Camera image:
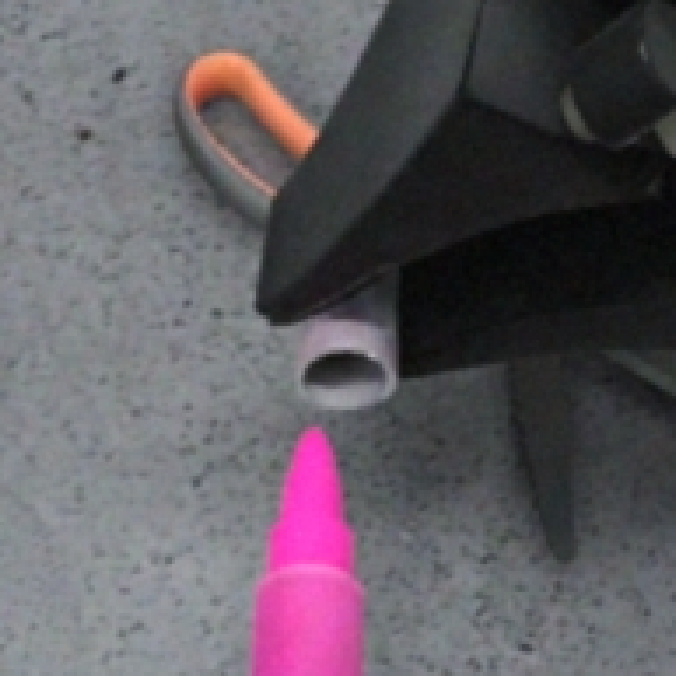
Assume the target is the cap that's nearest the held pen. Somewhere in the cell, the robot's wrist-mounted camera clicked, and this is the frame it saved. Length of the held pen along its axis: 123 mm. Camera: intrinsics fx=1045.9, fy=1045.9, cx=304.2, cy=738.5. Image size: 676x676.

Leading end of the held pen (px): (314, 430)
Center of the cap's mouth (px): (344, 380)
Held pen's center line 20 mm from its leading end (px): (310, 556)
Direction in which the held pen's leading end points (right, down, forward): [0.03, -0.95, 0.31]
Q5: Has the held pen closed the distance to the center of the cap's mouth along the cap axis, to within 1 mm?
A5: No
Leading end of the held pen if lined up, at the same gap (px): (343, 435)
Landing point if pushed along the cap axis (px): (316, 375)
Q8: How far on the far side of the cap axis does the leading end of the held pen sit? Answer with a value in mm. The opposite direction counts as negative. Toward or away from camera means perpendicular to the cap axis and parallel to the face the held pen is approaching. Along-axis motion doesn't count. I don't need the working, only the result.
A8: -1
